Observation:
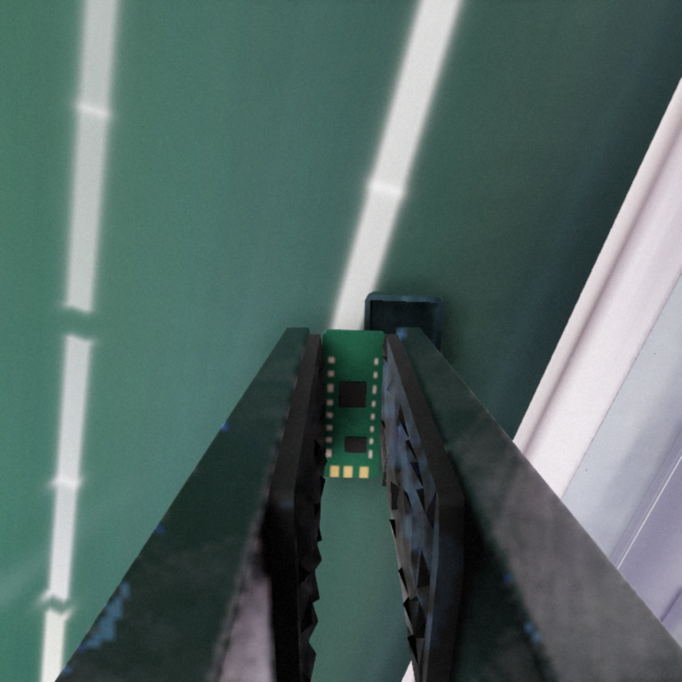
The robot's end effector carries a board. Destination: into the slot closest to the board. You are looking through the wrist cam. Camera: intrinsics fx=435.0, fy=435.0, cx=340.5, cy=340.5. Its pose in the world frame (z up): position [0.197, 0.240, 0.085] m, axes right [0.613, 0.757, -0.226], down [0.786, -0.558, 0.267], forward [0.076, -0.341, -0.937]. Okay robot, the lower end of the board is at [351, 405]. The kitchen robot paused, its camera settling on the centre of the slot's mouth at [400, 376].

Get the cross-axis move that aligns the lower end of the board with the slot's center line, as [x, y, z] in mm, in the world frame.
[3.4, 7.0, 0.0]
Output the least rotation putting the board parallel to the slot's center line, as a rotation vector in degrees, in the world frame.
[9, -10, 0]
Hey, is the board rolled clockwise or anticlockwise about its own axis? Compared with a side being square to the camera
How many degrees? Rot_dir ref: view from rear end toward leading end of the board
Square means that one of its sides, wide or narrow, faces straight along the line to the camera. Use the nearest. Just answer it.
Clockwise, 5 degrees
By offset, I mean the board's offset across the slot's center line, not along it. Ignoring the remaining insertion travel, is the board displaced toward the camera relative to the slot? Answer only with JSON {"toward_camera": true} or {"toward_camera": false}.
{"toward_camera": false}
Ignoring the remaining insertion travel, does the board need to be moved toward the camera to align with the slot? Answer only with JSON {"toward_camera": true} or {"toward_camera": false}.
{"toward_camera": true}
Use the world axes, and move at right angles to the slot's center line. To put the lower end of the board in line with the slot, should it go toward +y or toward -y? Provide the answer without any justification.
+y
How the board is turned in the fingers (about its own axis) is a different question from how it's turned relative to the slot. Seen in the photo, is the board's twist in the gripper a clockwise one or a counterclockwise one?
It's a clockwise twist.
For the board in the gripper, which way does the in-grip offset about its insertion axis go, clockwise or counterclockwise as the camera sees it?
clockwise
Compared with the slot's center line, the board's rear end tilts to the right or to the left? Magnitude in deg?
Right, 13 degrees
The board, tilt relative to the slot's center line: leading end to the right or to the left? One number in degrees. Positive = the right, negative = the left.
-13
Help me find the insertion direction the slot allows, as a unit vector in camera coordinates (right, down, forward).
[0.23, -0.27, 0.94]
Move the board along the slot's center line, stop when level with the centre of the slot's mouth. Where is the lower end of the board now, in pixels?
[363, 381]
